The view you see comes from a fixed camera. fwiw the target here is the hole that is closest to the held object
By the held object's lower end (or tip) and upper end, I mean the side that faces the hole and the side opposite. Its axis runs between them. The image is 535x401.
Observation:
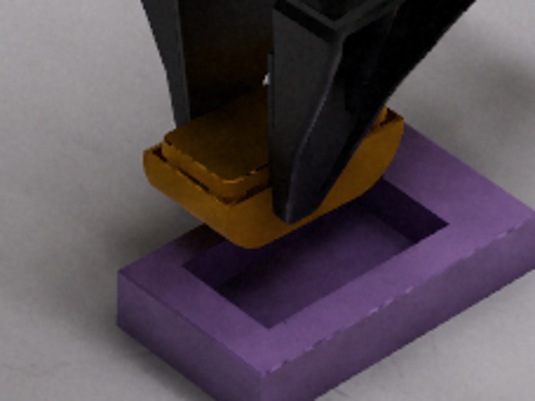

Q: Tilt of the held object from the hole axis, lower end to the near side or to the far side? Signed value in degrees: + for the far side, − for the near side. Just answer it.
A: -2
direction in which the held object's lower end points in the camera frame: [-0.09, 0.79, 0.61]
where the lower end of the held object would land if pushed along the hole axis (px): (270, 196)
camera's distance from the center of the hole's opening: 121.2 cm

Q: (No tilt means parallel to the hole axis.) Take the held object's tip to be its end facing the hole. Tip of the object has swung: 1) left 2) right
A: 1

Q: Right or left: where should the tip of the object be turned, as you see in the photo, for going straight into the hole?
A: right
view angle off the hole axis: 50 degrees

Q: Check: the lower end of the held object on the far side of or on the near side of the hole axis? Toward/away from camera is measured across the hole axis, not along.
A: far side

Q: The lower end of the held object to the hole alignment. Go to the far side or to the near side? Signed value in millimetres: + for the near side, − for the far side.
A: 19.0
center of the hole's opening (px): (316, 244)
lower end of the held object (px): (270, 192)
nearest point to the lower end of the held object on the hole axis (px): (316, 241)
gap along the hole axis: 1.3 mm
